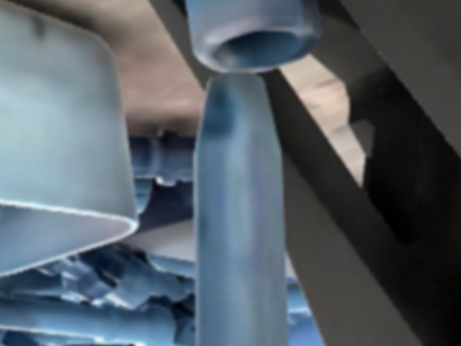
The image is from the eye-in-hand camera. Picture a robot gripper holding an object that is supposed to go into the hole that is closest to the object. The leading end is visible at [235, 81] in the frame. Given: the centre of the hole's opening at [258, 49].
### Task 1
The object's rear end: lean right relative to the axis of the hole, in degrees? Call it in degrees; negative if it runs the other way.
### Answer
-6
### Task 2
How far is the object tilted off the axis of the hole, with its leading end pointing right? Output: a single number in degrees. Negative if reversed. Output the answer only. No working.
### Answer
6
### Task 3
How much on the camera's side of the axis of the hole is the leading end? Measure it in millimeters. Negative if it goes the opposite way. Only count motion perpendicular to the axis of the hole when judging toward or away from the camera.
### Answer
-4
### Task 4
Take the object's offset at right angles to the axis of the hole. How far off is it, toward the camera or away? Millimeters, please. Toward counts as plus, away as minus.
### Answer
-4 mm
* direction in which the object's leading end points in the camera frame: [-0.03, -0.98, 0.21]
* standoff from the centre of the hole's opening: 2 mm
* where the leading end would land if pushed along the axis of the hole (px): [232, 64]
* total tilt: 6°
